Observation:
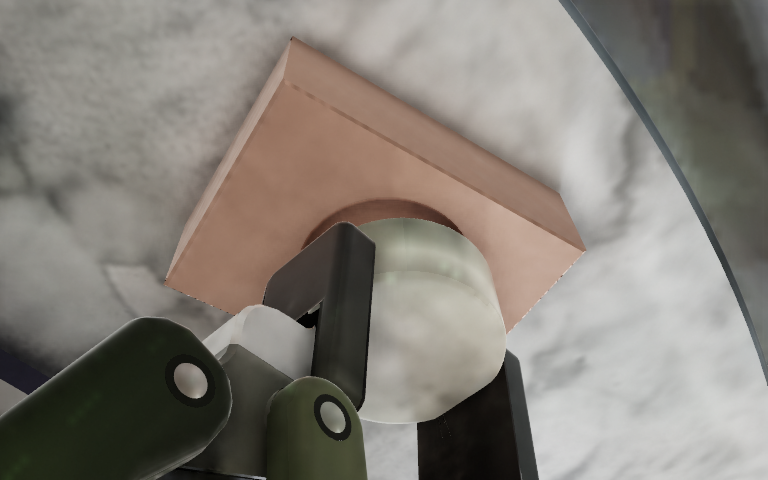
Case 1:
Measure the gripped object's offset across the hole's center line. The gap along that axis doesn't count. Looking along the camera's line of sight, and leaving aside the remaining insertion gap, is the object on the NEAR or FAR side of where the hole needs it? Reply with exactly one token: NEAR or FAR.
NEAR
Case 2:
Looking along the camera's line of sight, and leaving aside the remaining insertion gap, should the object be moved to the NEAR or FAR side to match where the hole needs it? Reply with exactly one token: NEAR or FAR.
FAR
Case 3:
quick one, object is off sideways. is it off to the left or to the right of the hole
to the right
